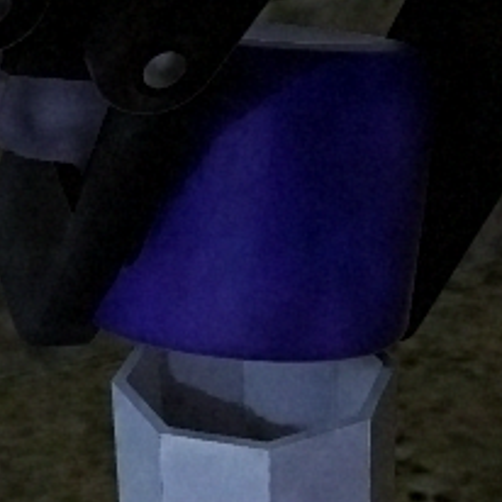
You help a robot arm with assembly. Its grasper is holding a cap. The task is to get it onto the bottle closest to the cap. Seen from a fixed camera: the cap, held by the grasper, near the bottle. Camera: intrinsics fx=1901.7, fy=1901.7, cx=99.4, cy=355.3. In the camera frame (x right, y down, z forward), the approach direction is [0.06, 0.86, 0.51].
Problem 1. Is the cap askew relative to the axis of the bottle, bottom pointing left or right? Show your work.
Bottom at (238, 324)
30 mm back along its center line: (262, 46)
If it were straight, that would be at (231, 65)
The difference has a component of 31.9 px right
At about 9.77 px/mm, that's 31.9 / 9.77 = 3.3 mm
Its top leans asin(3.3 / 30) = 6° that way, so its bottom points left
Final answer: left

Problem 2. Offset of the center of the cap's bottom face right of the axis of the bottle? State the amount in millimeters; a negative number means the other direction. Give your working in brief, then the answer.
Bottom at (238, 324), bottle at (253, 371)
Gap along the axis ≈ 6.4 mm
Pushed straight on, it lands at (239, 374)
Its miss has a component of 13.7 px left
Scale that way ≈ 9.08 px/mm
Offset = 13.7 / 9.08 = 1.5 mm
Final answer: -1.5

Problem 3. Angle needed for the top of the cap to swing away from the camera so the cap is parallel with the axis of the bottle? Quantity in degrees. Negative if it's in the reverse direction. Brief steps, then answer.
If it were straight, the cap would be seen about 60° from end-on
It's seen about 77° from end-on
Its top leans 77 - 60 = 17° farther from the camera, so its bottom points closer to the camera
Final answer: -17
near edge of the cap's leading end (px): (244, 365)
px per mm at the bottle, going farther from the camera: 4.7
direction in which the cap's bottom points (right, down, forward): [-0.07, 0.97, 0.24]
